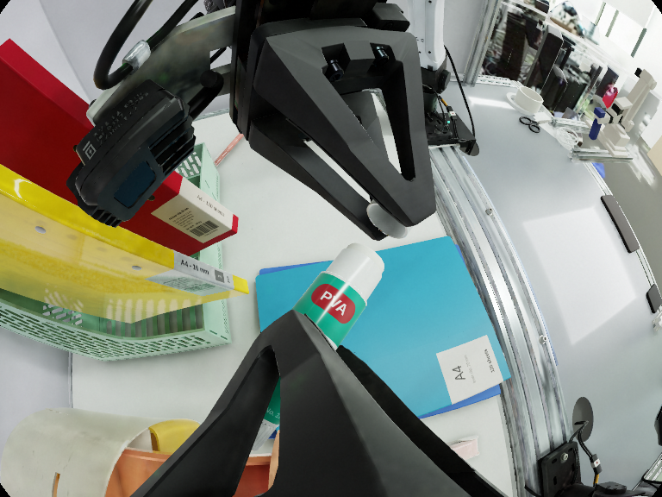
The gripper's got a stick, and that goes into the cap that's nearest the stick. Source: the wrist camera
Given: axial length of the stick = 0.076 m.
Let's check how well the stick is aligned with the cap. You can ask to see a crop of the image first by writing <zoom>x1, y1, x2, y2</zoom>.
<zoom>270, 170, 460, 360</zoom>
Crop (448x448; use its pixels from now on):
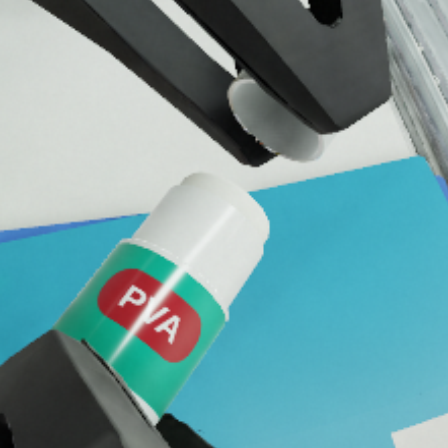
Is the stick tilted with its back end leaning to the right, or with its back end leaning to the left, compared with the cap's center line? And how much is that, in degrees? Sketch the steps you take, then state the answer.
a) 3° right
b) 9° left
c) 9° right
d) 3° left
Leading end at (227, 205)
20 mm back along its center line: (154, 307)
If it were straight, that would be at (147, 306)
The difference has a component of 6.0 px to the right
At about 6.95 px/mm, that's 6.0 / 6.95 = 0.9 mm
Its back end leans asin(0.9 / 20) = 3° that way, so its leading end points to the left
Final answer: a
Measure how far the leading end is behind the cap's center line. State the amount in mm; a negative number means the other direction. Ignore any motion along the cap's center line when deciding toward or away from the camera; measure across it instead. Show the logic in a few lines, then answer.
Leading end at (227, 205), cap at (274, 121)
Gap along the axis ≈ 18.8 mm
Pushed straight in, it lands at (292, 122)
Its miss has a component of 10.6 px toward the viewer
Scale that way ≈ 3.01 px/mm
Offset = 10.6 / 3.01 = 3.5 mm
Final answer: -3.5
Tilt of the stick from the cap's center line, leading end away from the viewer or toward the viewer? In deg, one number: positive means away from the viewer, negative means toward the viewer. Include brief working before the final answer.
If it were straight, the stick would be seen about 68° from end-on
It's seen about 63° from end-on
Its back end leans 68 - 63 = 5° toward the viewer, so its leading end points away from the viewer
Final answer: +5
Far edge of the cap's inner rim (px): (260, 141)
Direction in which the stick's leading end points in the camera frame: [0.57, -0.71, 0.40]
